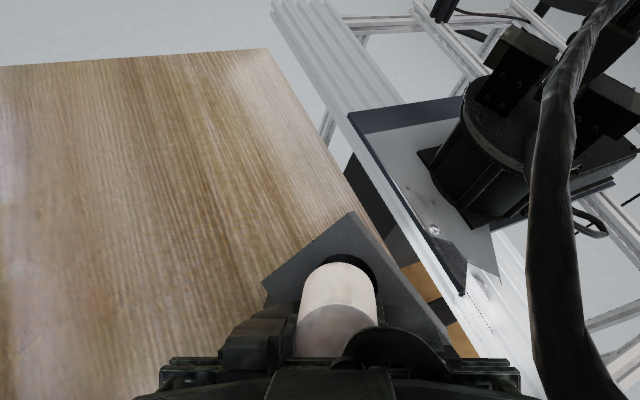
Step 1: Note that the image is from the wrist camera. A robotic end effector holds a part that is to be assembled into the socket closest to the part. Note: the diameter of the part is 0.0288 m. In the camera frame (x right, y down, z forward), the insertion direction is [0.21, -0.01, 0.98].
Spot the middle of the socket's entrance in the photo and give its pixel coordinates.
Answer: [343, 287]
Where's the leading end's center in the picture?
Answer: [338, 294]
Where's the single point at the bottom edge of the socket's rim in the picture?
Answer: [343, 321]
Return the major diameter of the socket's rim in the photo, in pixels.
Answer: 69 px
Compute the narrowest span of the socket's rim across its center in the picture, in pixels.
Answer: 66 px
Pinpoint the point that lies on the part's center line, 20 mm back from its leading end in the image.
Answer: [337, 323]
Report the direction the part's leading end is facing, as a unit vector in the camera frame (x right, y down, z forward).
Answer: [0.06, -0.28, 0.96]
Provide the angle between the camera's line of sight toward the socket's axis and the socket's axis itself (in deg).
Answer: 16 degrees
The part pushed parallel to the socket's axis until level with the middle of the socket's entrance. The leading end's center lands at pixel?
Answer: [343, 286]
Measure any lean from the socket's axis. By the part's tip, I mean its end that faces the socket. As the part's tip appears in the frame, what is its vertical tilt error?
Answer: Tip tilted up
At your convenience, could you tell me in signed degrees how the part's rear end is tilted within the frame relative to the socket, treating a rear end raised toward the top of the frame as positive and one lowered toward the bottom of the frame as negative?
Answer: -16°
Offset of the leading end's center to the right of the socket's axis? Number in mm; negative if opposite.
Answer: 0
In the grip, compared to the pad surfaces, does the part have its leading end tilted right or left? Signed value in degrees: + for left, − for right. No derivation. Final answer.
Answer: 0
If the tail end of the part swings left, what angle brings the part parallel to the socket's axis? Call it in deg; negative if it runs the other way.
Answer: +8
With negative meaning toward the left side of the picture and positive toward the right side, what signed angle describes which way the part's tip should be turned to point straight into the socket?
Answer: +8°
